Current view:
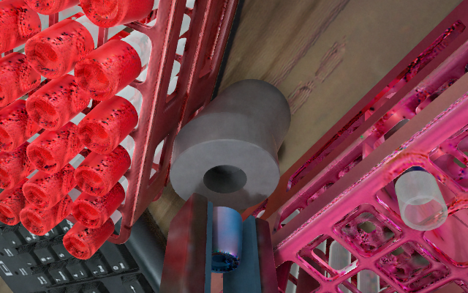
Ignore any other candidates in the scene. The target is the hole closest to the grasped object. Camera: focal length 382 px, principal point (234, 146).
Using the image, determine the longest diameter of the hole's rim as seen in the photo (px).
44 px
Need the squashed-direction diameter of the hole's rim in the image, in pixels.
28 px
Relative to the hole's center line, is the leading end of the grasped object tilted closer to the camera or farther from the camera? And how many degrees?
farther, 3°
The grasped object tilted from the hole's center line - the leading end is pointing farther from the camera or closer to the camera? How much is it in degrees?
farther, 3°
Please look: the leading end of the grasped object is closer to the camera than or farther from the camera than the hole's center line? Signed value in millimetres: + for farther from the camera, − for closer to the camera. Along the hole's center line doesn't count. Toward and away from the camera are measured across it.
0
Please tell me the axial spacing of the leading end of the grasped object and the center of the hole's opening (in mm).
20 mm
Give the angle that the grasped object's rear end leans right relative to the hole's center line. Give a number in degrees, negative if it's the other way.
-2
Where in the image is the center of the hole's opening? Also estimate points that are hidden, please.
(225, 179)
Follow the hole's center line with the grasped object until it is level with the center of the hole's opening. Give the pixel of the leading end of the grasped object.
(220, 180)
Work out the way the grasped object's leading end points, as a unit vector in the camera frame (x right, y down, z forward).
[0.01, -0.68, 0.74]
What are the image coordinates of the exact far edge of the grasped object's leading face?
(221, 232)
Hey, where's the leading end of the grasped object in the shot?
(220, 219)
